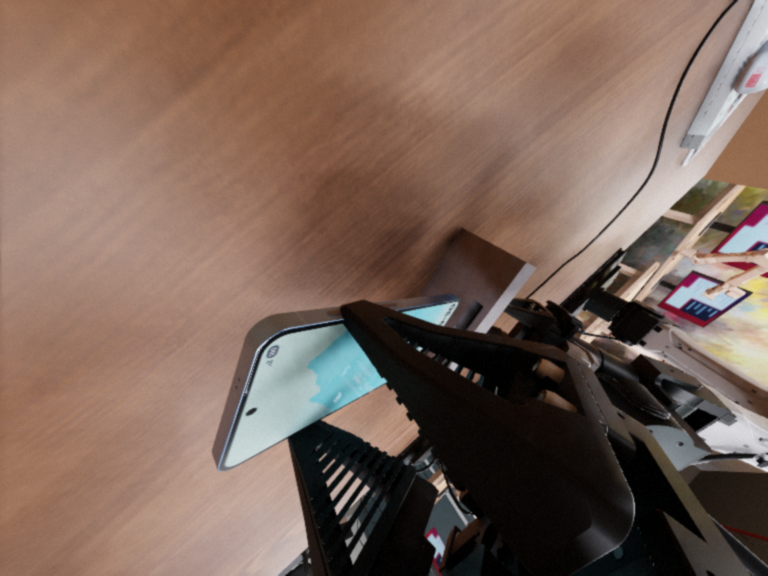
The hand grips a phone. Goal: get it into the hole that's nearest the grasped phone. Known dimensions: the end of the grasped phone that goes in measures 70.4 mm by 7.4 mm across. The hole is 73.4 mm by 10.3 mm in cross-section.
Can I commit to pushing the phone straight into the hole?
Not yet. Swing the phone's back end 8 degrees toward the top of the picture and 7 degrees further from the camera, pivoting on its leading end. Move the phone 5 mm toward the bottom of the picture. Then slide it straight in.
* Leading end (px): (435, 331)
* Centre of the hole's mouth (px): (454, 336)
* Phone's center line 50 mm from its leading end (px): (399, 344)
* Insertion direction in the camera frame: [0.72, 0.10, 0.69]
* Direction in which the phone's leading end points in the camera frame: [0.61, -0.02, 0.79]
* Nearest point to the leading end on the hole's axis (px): (435, 337)
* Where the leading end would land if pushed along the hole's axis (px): (453, 331)
